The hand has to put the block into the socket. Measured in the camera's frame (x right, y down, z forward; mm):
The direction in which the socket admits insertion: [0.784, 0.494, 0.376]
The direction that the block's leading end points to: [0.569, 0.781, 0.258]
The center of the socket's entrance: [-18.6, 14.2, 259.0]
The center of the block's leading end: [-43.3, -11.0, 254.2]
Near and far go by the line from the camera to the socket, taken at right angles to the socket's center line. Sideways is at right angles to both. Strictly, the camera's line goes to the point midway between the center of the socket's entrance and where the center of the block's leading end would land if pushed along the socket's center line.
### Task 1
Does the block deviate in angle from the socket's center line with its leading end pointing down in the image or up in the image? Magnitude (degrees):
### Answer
down, 21°
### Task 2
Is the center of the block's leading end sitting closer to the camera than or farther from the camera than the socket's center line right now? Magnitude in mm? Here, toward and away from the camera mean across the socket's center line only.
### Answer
farther, 8 mm
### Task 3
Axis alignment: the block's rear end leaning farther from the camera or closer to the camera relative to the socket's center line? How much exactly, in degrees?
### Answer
farther, 4°
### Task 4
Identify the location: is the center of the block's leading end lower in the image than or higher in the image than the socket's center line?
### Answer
higher
